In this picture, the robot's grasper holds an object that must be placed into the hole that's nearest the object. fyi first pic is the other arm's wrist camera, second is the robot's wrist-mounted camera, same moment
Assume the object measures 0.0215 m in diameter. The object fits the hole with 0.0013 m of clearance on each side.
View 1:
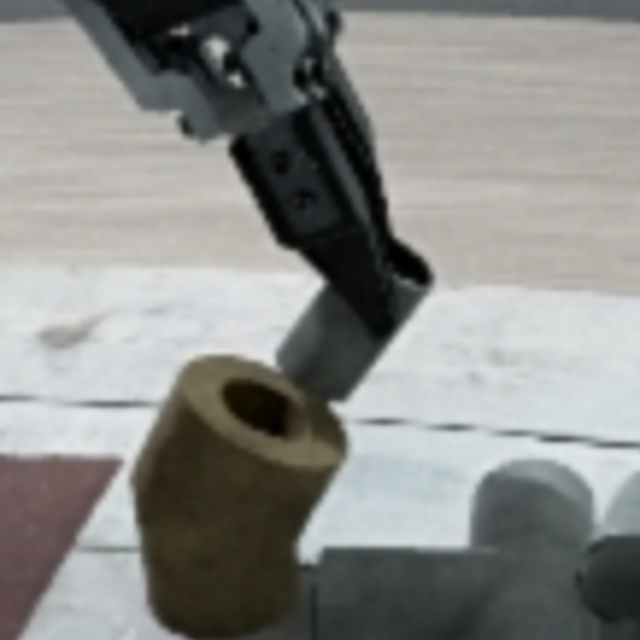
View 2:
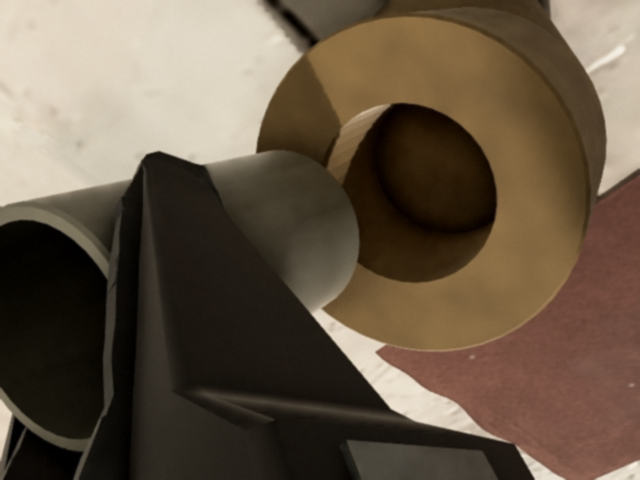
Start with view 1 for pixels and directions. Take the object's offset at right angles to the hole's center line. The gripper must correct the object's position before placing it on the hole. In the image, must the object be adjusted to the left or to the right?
To the left
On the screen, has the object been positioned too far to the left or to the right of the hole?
It has been positioned too far to the right.
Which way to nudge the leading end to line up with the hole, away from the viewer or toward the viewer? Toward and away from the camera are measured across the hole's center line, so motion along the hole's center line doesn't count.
toward
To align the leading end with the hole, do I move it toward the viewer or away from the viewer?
toward
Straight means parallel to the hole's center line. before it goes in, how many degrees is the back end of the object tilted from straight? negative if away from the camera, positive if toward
+2°
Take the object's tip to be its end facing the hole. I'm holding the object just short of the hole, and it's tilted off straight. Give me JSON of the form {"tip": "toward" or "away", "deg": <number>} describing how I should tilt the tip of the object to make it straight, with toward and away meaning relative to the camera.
{"tip": "toward", "deg": 2}
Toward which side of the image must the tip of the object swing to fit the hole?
Right
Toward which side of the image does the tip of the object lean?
Left
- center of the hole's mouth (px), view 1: [266, 409]
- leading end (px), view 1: [312, 375]
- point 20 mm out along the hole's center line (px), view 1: [302, 342]
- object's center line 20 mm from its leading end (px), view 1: [356, 314]
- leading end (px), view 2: [285, 232]
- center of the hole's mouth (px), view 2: [402, 196]
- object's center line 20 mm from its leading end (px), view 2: [187, 273]
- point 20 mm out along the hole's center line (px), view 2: [340, 247]
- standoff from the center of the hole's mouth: 8 mm
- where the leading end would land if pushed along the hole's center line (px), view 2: [311, 215]
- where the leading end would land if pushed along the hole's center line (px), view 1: [298, 399]
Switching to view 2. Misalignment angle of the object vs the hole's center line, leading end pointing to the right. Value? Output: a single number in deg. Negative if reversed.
3
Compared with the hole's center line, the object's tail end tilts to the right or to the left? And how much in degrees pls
3 degrees left
